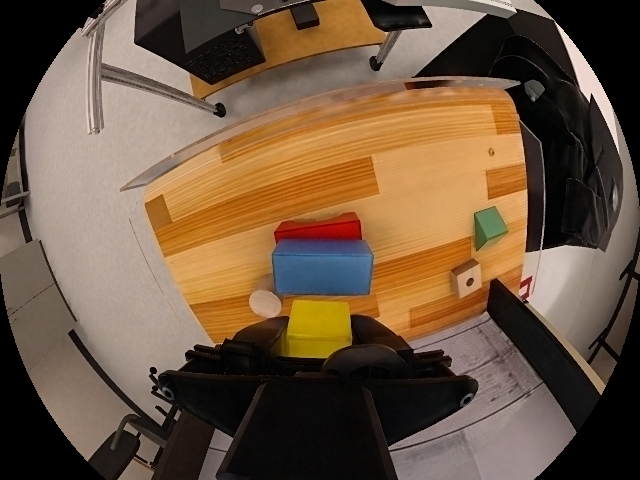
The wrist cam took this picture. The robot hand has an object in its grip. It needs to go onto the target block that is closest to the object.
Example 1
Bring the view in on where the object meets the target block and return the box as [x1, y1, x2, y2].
[210, 190, 430, 410]
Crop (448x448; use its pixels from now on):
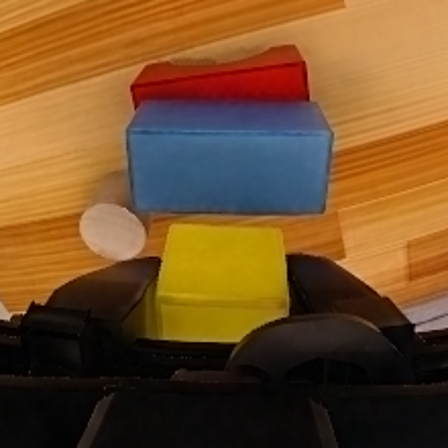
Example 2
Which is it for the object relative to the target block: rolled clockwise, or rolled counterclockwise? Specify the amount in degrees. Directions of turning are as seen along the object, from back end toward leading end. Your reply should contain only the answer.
2° clockwise
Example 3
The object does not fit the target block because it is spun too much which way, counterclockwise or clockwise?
clockwise
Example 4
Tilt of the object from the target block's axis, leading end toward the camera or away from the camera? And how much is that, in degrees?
0°
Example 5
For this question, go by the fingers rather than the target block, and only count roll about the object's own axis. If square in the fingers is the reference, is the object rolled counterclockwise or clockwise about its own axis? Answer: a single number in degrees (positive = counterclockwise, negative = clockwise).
-2
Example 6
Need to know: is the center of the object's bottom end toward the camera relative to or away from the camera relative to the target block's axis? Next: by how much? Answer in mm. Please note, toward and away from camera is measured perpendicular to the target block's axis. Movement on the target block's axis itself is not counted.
21 mm away
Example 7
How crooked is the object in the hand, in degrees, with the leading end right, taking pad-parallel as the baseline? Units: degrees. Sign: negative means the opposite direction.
0
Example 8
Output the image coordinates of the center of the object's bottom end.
(223, 263)
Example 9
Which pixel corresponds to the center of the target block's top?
(228, 176)
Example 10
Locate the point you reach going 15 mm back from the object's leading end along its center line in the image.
(222, 299)
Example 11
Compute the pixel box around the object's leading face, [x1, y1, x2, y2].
[170, 220, 281, 300]
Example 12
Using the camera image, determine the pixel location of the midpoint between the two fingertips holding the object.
(223, 288)
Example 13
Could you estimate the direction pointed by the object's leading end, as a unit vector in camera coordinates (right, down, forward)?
[0.02, -0.33, 0.94]
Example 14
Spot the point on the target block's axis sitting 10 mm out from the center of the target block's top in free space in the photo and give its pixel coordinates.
(228, 193)
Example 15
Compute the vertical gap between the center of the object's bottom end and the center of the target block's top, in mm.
15
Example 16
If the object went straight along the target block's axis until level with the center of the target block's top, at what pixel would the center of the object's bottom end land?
(225, 233)
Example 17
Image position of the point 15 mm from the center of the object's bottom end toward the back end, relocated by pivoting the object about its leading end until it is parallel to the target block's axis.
(222, 299)
